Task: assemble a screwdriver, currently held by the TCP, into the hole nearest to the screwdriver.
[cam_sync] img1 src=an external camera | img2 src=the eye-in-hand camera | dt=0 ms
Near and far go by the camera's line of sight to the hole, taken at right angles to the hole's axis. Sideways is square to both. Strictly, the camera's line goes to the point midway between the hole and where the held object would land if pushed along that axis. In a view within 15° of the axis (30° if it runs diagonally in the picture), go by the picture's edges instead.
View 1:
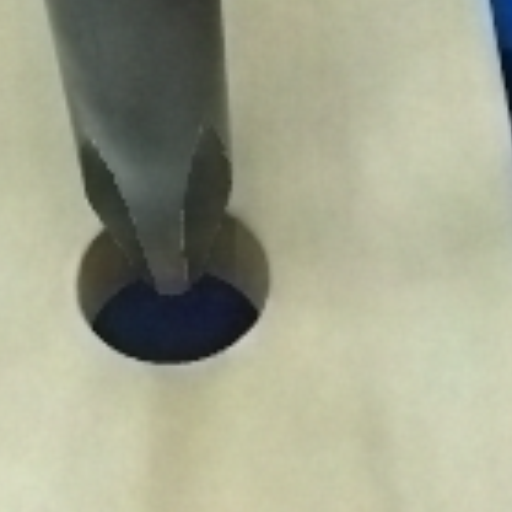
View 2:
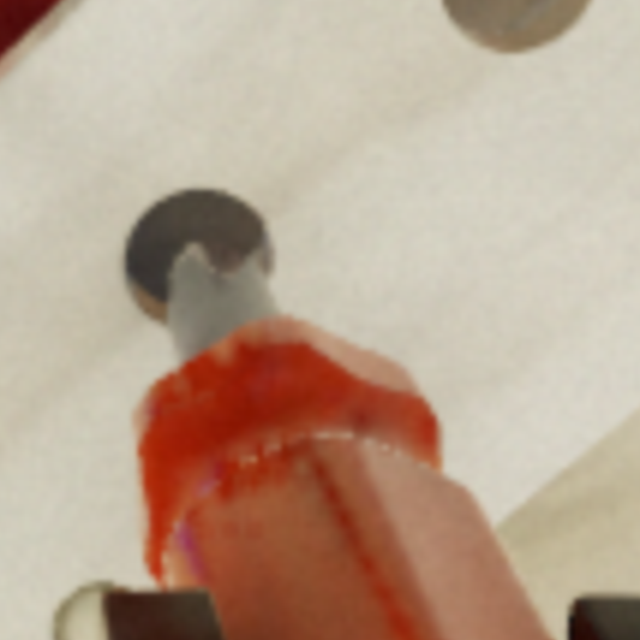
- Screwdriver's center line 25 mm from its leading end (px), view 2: (232, 345)
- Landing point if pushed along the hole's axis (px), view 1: (173, 282)
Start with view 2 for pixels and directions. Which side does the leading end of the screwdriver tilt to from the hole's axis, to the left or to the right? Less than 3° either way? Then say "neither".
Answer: neither
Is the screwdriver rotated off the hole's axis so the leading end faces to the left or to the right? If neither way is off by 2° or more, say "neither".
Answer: neither
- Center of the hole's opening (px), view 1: (172, 279)
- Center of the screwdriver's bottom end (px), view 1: (173, 274)
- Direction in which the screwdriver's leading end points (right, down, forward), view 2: [0.01, -0.44, 0.90]
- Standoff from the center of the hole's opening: 1 mm
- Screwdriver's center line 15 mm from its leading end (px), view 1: (153, 142)
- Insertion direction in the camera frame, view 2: [0.05, -0.39, 0.92]
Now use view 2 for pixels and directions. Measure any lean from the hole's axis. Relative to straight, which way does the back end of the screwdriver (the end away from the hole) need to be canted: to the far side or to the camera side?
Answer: Camera side
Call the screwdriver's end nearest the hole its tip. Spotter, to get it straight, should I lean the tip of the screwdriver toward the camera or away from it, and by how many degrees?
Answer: Away from the camera, 3°
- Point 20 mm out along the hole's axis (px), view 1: (162, 99)
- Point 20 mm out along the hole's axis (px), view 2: (216, 317)
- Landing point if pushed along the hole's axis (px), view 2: (199, 258)
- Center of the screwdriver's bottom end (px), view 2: (200, 261)
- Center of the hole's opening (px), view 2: (198, 261)
